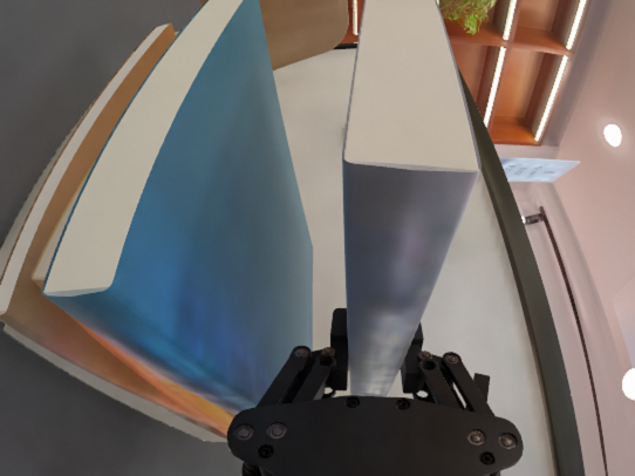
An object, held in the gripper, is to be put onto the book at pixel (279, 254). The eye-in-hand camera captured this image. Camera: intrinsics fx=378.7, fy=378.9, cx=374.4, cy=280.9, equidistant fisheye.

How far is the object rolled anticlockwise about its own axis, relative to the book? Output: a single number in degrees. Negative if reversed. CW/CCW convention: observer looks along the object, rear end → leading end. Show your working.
Across its leading end, its midline runs from [348, 369] to [365, 109]
Matched to the book, that would run from [348, 368] to [365, 111]
So it's rolled about 1° anticlockwise
Answer: +1

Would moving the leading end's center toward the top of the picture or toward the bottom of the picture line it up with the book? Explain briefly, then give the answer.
Leading end at [358, 206], book at [279, 254]
Gap along the axis ≈ 43.2 mm
Pushed straight on, it lands at [276, 212]
Its miss has a component of 41.9 px toward the top of the picture
Scale that way ≈ 1.9 px/mm
Offset = 41.9 / 1.9 = 22.1 mm
Answer: Down

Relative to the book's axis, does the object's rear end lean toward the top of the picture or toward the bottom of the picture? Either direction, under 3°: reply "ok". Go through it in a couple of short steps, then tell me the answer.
Leading end at [358, 206]
20 mm back along its center line: [397, 208]
If it were straight, that would be at [397, 204]
The difference has a component of 4.3 px toward the bottom of the picture
At about 1.92 px/mm, that's 4.3 / 1.92 = 2.2 mm
Its rear end leans asin(2.2 / 20) = 6° that way, so its leading end points toward the top of the picture
Answer: Down
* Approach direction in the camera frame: [-1.00, 0.06, -0.03]
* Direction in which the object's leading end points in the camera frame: [-1.00, -0.05, -0.03]
